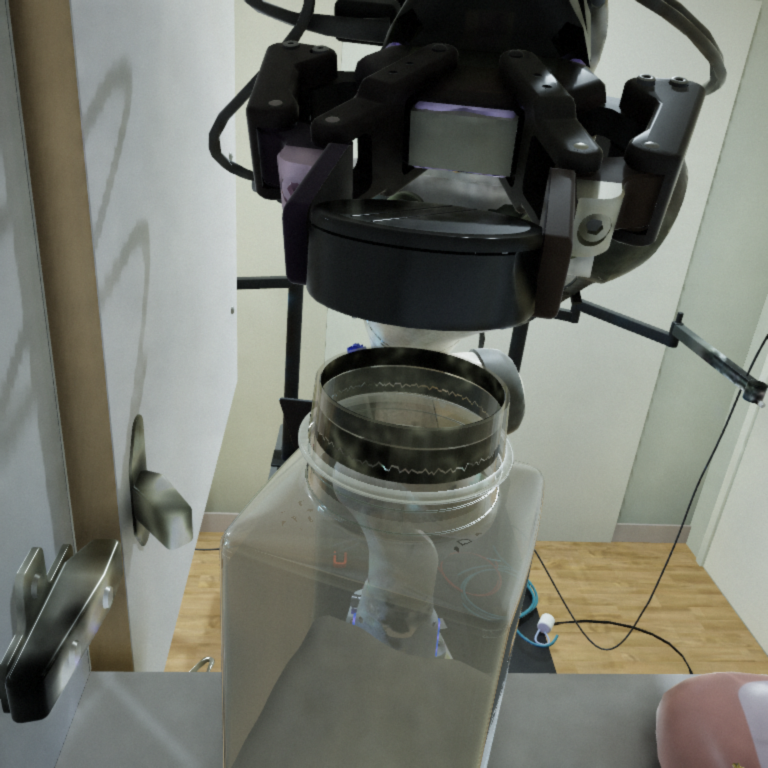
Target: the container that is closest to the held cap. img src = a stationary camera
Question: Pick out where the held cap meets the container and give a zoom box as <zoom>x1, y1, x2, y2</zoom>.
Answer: <zoom>280, 130, 650, 500</zoom>
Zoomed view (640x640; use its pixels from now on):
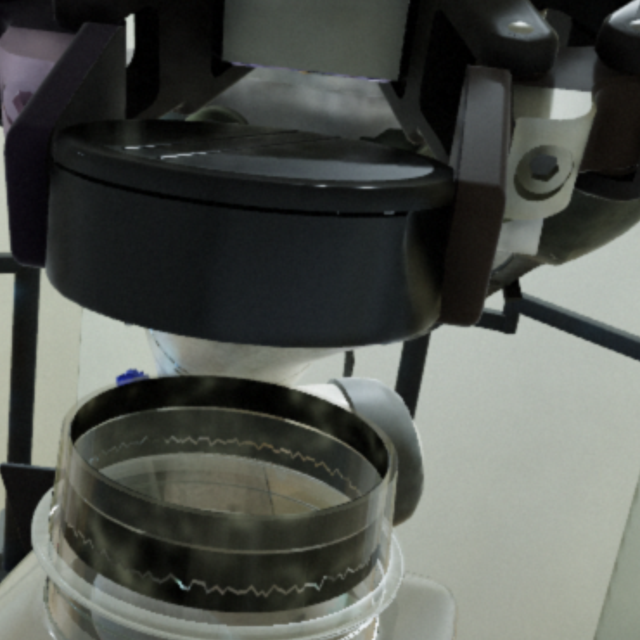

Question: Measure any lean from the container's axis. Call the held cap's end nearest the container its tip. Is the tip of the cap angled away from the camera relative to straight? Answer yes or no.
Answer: no

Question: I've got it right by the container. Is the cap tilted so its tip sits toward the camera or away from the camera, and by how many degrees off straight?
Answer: Tip toward the camera, 4°

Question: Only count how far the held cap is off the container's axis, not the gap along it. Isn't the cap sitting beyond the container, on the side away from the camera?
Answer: Yes

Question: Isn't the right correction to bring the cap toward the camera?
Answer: Yes
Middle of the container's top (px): [229, 437]
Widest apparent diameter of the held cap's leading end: 394 px
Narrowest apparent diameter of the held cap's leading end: 98 px
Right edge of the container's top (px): [399, 456]
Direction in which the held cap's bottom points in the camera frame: [-0.09, 0.93, 0.36]

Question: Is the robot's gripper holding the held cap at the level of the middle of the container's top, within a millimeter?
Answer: No
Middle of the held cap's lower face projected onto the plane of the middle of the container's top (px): [226, 425]
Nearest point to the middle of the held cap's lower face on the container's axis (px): [246, 298]
